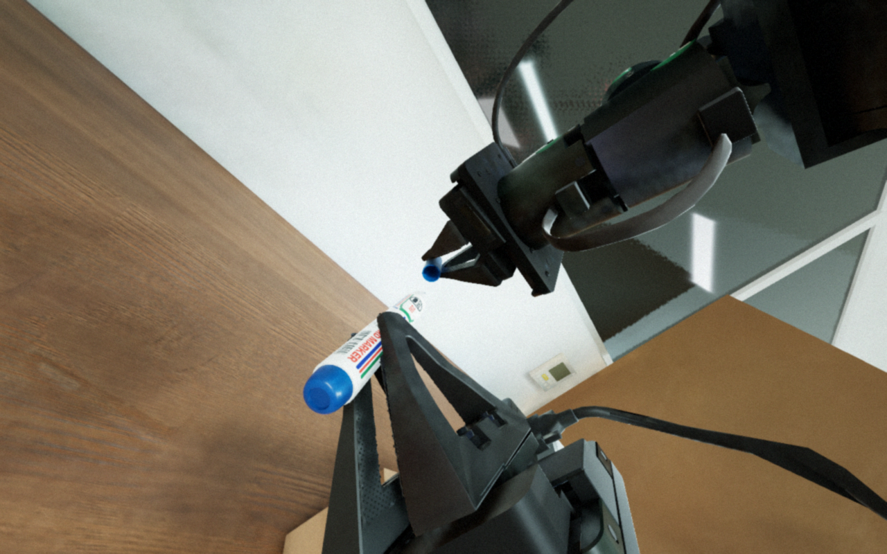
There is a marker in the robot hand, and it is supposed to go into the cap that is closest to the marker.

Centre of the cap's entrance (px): (431, 273)
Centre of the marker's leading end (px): (424, 293)
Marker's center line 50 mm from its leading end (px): (402, 314)
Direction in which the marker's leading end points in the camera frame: [0.18, -0.19, 0.97]
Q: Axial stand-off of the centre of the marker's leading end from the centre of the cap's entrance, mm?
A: Unclear at this size: probably 18 to 42 mm. A closer look would settle it.
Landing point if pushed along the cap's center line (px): (427, 281)
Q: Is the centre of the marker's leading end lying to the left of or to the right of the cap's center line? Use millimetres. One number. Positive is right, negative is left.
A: -0.9
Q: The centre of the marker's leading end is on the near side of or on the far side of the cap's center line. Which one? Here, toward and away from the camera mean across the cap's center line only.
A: Far side
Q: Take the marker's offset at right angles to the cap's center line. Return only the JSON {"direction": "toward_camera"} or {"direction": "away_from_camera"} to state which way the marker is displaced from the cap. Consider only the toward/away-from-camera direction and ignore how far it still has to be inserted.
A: {"direction": "away_from_camera"}
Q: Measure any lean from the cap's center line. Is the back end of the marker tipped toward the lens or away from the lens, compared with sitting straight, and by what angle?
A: Toward the lens, 5°
